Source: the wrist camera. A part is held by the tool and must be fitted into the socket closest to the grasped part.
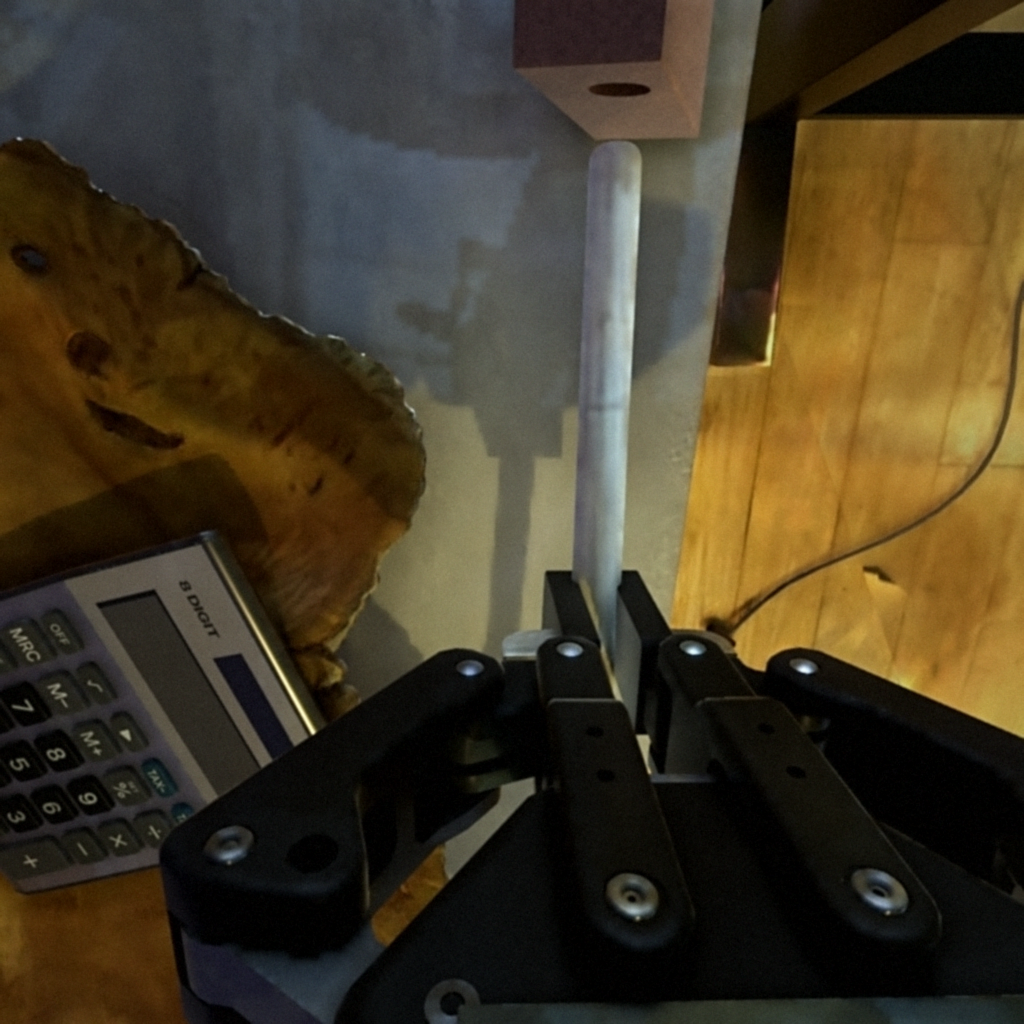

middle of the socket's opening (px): [619, 89]
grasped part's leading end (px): [616, 143]
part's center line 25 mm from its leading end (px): [611, 265]
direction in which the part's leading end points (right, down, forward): [0.02, -0.99, -0.15]
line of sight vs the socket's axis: 76.7°
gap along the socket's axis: 10.5 mm
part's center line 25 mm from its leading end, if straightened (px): [606, 267]
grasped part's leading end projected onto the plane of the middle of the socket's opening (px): [620, 87]
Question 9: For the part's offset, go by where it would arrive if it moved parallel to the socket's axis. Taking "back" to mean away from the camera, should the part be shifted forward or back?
back
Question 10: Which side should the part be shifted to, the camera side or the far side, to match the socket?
The far side, 2.3 mm.
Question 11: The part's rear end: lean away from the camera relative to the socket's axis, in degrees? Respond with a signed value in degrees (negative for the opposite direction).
-9.2
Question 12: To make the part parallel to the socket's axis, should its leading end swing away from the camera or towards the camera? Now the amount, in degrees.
9.2° towards
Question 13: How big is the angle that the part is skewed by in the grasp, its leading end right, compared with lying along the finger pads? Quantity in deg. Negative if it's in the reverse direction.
-0.3
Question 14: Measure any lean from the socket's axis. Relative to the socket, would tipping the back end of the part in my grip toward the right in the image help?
No
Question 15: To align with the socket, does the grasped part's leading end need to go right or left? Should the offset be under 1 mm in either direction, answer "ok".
ok
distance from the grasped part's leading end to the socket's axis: 2.3 mm
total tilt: 9.6°
